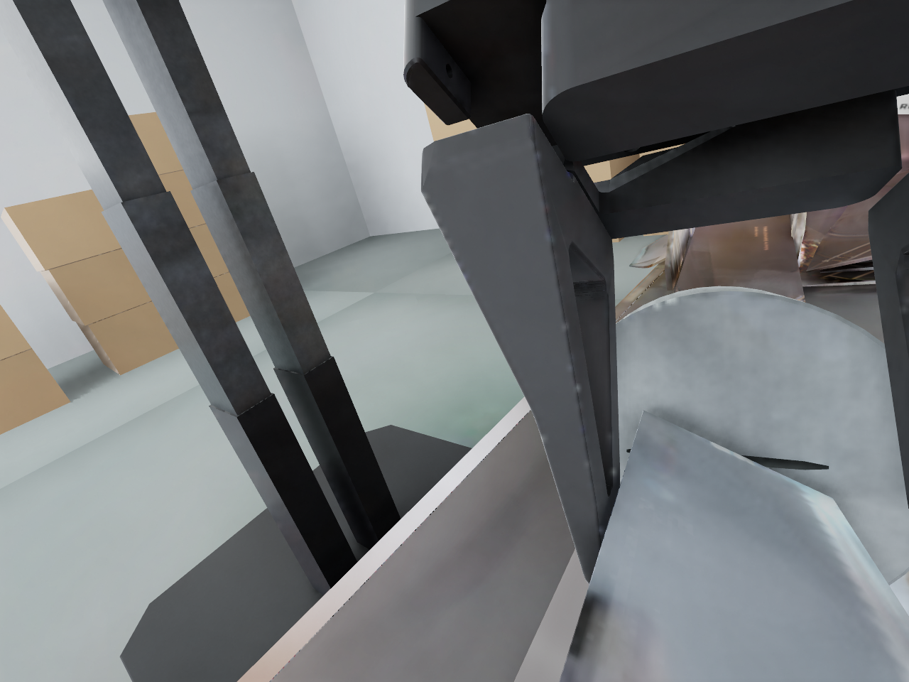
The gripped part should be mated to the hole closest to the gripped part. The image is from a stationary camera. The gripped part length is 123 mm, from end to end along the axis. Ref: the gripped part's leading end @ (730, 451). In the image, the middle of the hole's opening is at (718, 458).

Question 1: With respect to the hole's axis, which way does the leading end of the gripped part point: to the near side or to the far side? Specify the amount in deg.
0°

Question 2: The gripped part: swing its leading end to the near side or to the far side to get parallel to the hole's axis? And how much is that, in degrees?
0°

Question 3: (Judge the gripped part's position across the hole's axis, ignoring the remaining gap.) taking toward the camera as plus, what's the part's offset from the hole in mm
+3.1 mm

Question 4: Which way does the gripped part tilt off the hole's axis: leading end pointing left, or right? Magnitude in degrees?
Left, 1°

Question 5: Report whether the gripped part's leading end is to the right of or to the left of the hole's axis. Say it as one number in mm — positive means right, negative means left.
3.2

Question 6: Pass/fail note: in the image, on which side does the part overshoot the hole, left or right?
Right

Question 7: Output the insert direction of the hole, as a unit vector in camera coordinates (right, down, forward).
[0.47, -0.14, 0.87]

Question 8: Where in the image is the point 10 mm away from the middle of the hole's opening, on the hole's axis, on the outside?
(720, 472)

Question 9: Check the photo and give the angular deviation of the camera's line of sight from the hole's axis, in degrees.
21°

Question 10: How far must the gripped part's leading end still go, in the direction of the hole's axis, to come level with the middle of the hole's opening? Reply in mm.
3.1 mm

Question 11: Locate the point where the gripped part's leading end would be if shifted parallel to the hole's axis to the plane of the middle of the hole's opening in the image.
(729, 447)
